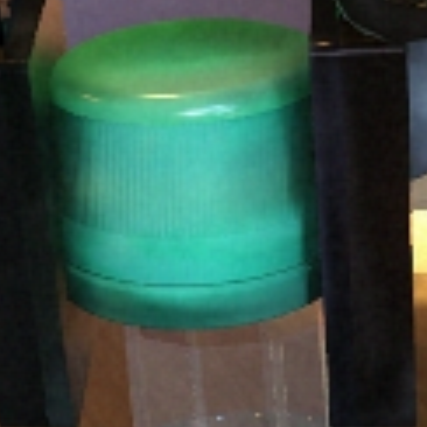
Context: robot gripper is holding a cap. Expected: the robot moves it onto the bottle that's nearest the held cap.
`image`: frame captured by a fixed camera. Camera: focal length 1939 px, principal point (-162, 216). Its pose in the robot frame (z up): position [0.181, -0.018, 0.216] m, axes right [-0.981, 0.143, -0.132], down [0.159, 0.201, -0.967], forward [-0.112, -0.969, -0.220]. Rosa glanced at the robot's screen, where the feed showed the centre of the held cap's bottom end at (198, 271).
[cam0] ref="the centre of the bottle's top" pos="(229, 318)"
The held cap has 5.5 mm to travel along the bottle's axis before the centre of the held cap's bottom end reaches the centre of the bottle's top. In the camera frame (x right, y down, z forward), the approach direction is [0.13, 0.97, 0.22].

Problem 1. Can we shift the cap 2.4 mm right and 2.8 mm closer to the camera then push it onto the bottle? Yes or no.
No. That move goes the wrong way. Swing the cap's top 8° farther from the camera, pivoting on its bottom. Shift the cap 2.4 mm right and 2.8 mm farther from the camera. Then slide it straight on.
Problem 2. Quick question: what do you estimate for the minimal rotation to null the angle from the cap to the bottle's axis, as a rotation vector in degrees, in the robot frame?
[8, -1, 0]
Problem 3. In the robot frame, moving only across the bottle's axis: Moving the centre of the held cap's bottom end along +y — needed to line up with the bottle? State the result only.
no
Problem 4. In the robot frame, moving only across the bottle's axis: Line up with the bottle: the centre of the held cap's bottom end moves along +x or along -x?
-x
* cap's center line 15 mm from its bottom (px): (188, 115)
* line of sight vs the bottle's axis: 73°
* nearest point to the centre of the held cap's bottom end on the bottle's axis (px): (224, 260)
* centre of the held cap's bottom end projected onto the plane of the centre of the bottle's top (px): (204, 329)
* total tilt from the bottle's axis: 9°
